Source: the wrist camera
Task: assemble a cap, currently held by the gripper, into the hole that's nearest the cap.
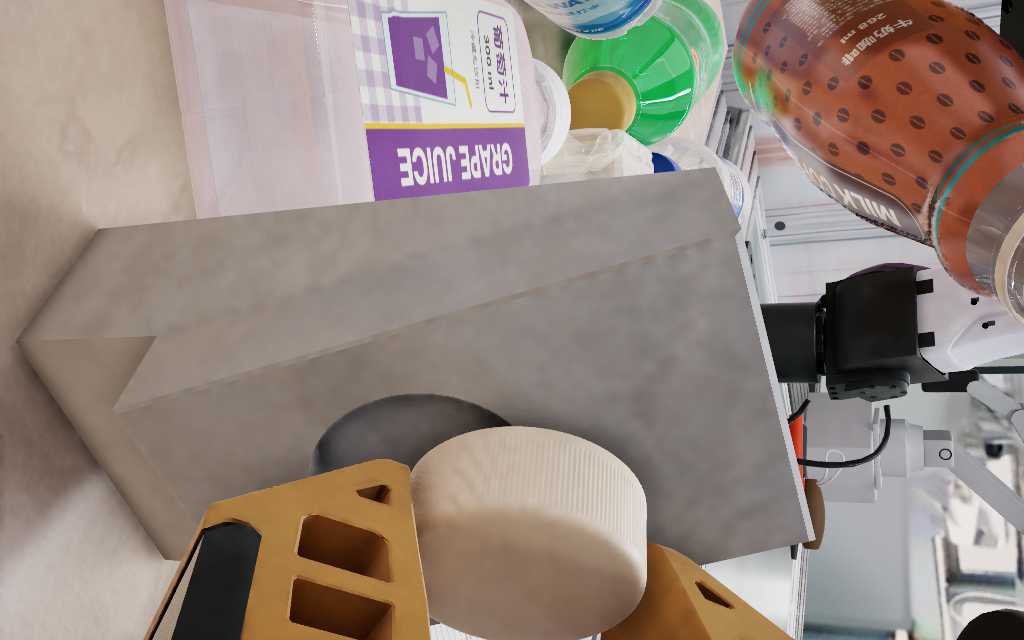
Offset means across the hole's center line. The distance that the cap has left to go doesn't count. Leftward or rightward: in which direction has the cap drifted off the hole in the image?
Rightward

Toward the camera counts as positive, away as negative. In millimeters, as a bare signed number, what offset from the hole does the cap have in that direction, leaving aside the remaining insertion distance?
2.2

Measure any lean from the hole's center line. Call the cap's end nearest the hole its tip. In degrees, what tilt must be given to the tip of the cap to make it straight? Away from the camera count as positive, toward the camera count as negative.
+11°

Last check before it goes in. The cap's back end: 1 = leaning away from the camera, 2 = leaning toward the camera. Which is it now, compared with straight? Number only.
1

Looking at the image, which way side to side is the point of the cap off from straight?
Right

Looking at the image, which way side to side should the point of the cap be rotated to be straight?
Left

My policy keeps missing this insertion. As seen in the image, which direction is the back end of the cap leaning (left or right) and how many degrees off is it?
Left, 3 degrees
